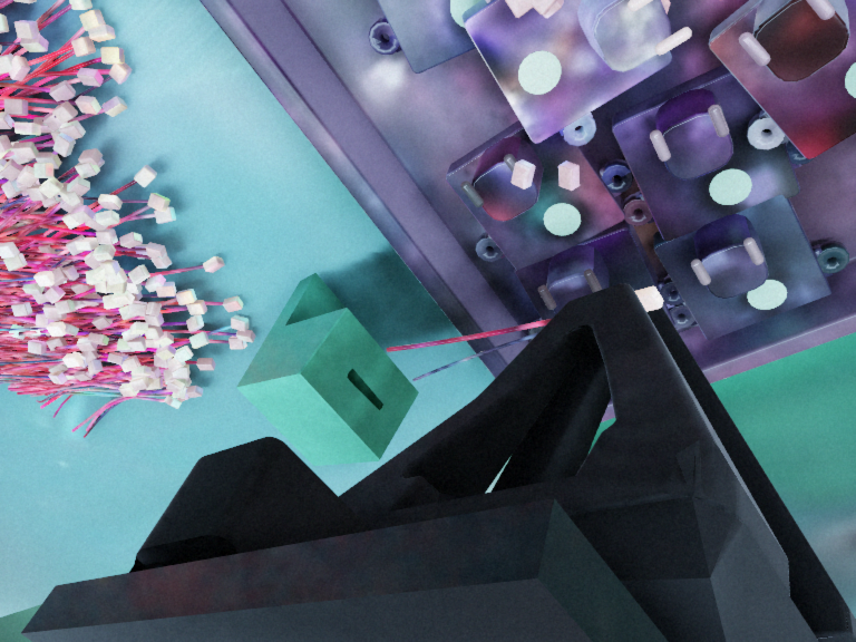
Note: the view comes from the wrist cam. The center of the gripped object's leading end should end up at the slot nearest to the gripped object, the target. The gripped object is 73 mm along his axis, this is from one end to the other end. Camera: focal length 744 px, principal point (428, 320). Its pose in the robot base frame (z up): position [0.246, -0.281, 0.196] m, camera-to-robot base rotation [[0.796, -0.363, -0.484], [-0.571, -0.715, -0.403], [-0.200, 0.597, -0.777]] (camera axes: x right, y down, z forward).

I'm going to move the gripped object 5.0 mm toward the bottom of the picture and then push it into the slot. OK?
Not yet. Tilt the gripped object's rear end 2 degrees toward the bottom of the picture and 3 degrees nearer to the camera, pivoting on its leading end. Then make that move, and slide it straight in.
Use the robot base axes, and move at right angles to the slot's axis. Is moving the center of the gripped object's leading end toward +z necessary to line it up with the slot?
Yes
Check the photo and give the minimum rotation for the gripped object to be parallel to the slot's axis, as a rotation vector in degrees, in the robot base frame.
[0, -4, 0]
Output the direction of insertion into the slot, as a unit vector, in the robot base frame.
[-0.96, 0.00, -0.29]
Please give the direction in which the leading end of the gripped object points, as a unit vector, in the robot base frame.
[-0.97, 0.00, -0.23]
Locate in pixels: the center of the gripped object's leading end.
(400, 364)
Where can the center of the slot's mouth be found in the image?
(365, 390)
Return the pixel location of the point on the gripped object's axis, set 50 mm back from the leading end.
(562, 324)
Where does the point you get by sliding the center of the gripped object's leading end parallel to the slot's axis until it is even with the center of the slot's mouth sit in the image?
(361, 372)
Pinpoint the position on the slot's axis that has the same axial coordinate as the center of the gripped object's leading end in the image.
(404, 383)
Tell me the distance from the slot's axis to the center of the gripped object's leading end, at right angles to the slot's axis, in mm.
5.0 mm
